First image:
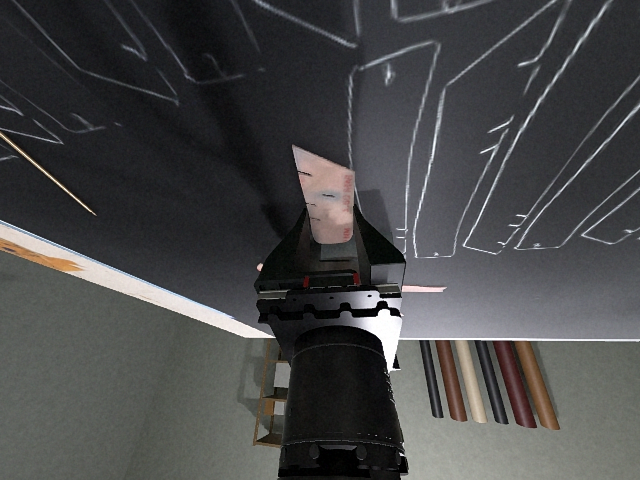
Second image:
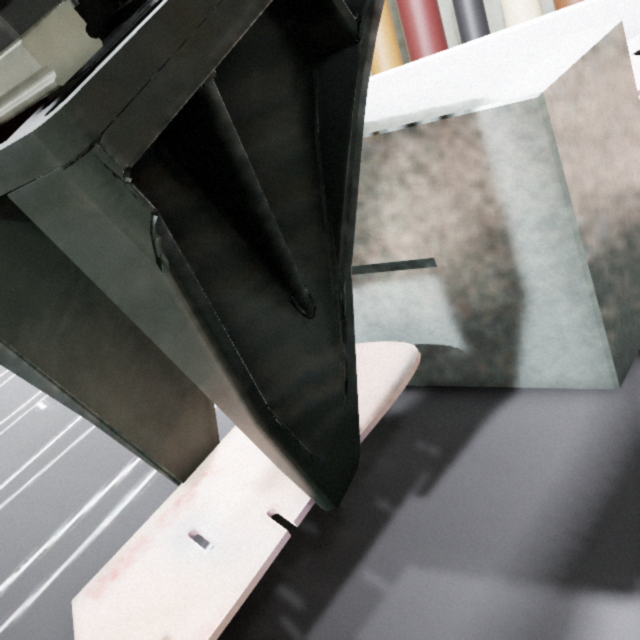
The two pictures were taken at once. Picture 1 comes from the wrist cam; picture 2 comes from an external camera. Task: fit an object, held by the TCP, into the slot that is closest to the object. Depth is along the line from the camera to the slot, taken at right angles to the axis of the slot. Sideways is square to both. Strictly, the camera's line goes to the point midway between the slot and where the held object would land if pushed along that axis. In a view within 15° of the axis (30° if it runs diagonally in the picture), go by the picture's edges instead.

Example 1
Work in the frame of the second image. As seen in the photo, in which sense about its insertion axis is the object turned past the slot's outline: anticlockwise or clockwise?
anticlockwise

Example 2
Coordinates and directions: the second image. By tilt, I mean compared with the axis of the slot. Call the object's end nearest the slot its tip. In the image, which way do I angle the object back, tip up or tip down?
Tip down

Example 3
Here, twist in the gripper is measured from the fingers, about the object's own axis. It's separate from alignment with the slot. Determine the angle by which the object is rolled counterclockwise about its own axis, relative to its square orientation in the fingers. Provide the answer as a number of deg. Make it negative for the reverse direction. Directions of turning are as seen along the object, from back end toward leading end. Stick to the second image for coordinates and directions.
-2
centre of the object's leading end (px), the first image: [334, 242]
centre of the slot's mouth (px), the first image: [338, 260]
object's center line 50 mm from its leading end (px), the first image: [327, 207]
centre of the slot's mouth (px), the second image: [362, 269]
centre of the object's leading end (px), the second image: [365, 345]
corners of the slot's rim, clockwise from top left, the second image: [297, 271], [434, 257], [437, 266], [300, 279]
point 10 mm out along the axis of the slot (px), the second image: [341, 288]
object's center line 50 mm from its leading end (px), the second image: [250, 494]
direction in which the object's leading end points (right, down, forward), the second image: [0.50, -0.58, 0.64]
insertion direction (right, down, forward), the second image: [0.54, -0.51, 0.67]
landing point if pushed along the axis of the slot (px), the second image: [390, 318]
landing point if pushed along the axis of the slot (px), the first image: [336, 249]

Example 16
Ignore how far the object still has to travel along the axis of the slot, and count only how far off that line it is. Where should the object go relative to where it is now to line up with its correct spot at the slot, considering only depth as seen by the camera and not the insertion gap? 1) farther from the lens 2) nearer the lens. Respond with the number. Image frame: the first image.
2

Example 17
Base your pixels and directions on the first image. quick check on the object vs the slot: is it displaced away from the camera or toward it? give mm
away from the camera, 14.5 mm

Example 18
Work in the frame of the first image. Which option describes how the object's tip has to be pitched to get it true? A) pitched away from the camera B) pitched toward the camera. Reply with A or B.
A

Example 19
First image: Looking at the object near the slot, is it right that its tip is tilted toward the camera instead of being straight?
Yes
